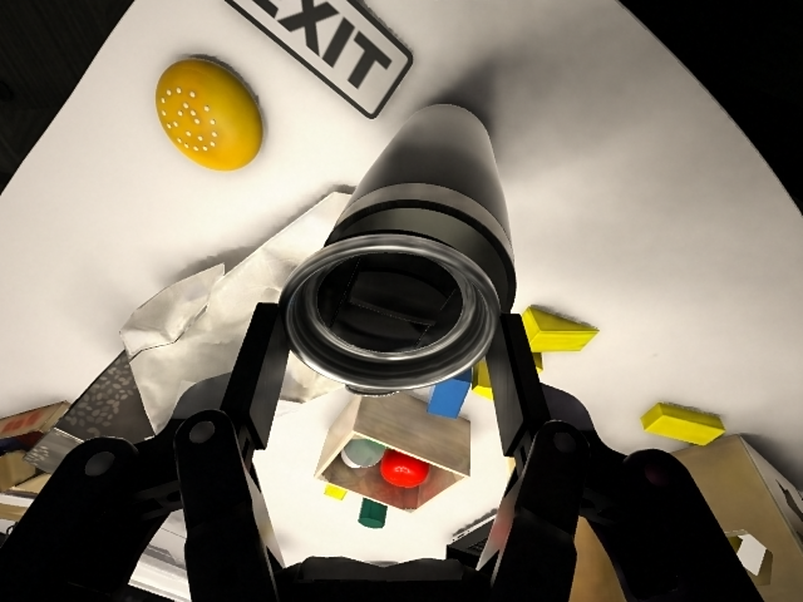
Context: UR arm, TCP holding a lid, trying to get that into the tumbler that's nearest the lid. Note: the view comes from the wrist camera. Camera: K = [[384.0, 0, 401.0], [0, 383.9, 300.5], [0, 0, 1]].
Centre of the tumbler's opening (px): [413, 291]
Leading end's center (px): [390, 305]
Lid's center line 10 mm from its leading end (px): [389, 327]
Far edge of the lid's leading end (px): [378, 360]
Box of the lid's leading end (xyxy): [294, 226, 484, 361]
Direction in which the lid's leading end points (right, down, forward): [0.00, -0.71, 0.71]
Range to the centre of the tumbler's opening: 13.8 cm
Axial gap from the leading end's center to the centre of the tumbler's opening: 9.3 mm
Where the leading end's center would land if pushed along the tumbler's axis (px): [394, 288]
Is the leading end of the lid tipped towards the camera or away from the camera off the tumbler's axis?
Towards
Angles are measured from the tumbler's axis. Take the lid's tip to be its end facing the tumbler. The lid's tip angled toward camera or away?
toward
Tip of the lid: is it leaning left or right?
Left.
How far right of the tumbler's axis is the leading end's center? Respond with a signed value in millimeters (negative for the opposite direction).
-7.0
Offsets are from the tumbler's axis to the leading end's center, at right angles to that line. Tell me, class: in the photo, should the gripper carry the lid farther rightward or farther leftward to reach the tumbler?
It should carry it farther rightward.
